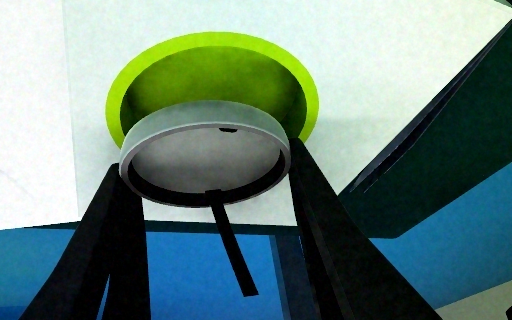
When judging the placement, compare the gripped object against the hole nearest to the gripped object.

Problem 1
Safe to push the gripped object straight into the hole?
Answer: Not yet. Swing the gripped object's rear end 7° toward the camera, pivoting on its leading end. Move the gripped object 0.0035 m right and 0.0047 m toward the camera. Then slide it straight in.
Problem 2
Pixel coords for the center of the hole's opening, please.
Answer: (217, 126)
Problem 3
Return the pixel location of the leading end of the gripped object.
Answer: (207, 148)
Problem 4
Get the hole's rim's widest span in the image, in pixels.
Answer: 187 px
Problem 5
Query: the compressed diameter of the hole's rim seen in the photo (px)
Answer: 132 px
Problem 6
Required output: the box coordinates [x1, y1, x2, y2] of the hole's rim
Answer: [120, 45, 307, 178]
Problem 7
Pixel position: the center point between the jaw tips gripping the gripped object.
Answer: (209, 159)
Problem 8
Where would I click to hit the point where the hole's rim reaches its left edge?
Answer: (123, 133)
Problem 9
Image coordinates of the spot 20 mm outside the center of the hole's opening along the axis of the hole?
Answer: (223, 181)
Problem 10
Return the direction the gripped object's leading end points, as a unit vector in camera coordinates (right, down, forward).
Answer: [-0.14, -0.85, 0.51]
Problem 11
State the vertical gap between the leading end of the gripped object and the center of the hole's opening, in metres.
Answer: 0.0042 m
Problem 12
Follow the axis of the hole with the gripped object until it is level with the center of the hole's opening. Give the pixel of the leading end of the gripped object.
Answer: (206, 137)
